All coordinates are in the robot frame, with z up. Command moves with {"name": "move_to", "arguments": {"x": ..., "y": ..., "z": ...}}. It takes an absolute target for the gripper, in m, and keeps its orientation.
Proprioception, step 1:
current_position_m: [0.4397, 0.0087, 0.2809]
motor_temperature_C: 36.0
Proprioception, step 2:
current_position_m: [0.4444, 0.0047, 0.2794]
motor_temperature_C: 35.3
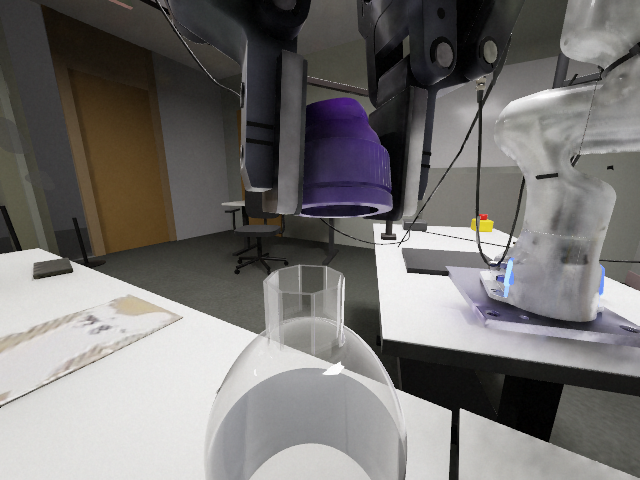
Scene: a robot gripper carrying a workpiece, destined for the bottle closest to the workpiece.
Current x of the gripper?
0.4444 m
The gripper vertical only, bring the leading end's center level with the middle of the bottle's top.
{"name": "move_to", "arguments": {"x": 0.4444, "y": 0.0047, "z": 0.2578}}
